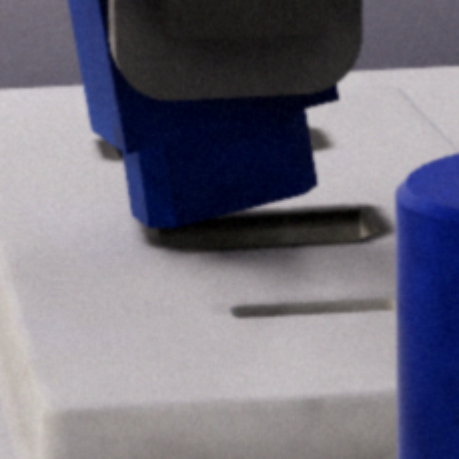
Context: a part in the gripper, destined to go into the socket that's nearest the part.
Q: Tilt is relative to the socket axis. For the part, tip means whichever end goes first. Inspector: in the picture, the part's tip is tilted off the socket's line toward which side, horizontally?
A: Right

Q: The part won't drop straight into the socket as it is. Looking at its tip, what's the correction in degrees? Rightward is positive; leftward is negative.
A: -8°

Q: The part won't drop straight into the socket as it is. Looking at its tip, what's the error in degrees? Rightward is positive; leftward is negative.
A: +8°

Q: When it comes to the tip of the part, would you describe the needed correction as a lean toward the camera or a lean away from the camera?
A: Toward

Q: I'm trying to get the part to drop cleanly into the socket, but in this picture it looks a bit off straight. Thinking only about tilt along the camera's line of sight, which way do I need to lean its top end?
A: Away from the camera

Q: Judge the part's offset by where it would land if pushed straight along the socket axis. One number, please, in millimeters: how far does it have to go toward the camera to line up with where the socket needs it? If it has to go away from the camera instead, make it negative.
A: -3.0 mm

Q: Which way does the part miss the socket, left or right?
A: left
